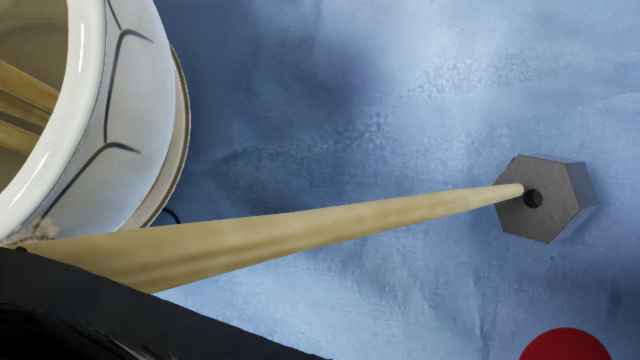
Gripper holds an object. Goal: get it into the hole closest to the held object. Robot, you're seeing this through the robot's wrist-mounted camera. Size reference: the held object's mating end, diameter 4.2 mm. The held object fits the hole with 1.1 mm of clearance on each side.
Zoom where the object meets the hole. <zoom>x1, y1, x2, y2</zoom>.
<zoom>460, 130, 580, 250</zoom>
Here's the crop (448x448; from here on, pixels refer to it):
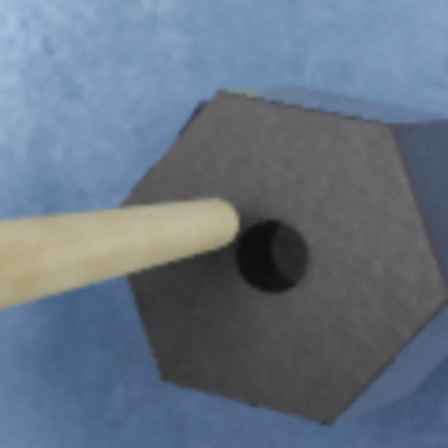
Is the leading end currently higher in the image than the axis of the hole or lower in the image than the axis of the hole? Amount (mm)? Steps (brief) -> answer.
Leading end at [219, 222], hole at [271, 256]
Gap along the axis ≈ 21.4 mm
Pushed straight in, it lands at [300, 209]
Its miss has a component of 41.7 px up in the image
Scale that way ≈ 11.33 px/mm
Offset = 41.7 / 11.33 = 3.7 mm
=> higher, 3.7 mm
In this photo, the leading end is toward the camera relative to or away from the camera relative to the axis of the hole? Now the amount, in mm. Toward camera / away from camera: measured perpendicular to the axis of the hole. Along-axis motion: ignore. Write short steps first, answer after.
Leading end at [219, 222], hole at [271, 256]
Gap along the axis ≈ 21.4 mm
Pushed straight in, it lands at [300, 209]
Its miss has a component of 38.0 px toward the camera
Scale that way ≈ 11.26 px/mm
Offset = 38.0 / 11.26 = 3.4 mm
=> toward, 3.4 mm
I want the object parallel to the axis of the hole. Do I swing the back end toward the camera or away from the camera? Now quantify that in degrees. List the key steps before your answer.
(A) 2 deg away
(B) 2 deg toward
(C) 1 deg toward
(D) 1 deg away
Leading end at [219, 222]
30 mm back along its center line: [94, 246]
If it were straight, that would be at [80, 244]
The difference has a component of 13.0 px toward the camera
At about 13.31 px/mm, that's 13.0 / 13.31 = 1.0 mm
Its back end leans asin(1.0 / 30) = 2° that way, so its leading end points away from the camera
=> A
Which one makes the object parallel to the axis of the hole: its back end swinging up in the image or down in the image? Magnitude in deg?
up, 1 deg
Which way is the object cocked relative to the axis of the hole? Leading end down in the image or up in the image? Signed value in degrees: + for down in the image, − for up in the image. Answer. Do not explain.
-1
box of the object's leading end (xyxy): [195, 198, 243, 246]
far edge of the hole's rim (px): [236, 263]
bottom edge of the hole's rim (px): [279, 293]
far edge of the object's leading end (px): [196, 226]
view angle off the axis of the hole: 18 deg
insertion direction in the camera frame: [0.57, -0.04, 0.82]
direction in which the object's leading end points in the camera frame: [0.54, -0.05, 0.84]
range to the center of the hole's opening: 23.8 cm
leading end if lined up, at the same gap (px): [189, 273]
